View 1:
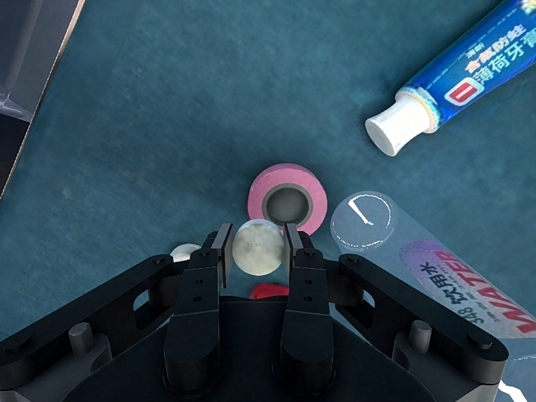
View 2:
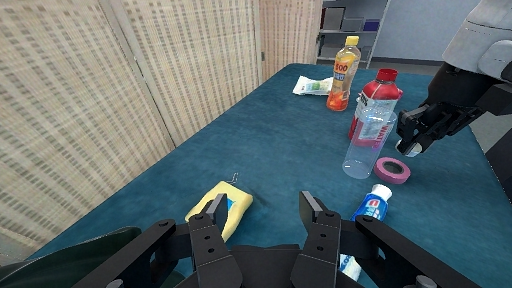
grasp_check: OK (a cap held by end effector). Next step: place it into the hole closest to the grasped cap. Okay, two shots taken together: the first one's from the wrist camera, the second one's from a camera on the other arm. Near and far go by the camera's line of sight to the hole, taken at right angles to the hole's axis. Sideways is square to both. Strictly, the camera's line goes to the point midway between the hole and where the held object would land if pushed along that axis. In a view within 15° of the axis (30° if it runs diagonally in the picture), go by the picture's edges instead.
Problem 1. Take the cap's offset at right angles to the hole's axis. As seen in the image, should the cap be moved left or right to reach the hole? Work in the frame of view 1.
Right
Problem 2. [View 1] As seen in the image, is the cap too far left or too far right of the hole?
Too far left
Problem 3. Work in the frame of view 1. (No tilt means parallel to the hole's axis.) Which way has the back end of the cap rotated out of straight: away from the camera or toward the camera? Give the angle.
Toward the camera, 16°
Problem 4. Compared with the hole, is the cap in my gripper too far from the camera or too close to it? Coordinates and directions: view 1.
It's too far from the camera.
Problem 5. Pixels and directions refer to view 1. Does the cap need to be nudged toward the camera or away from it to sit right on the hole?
Toward it
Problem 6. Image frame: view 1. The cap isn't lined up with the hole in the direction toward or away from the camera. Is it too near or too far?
Too far
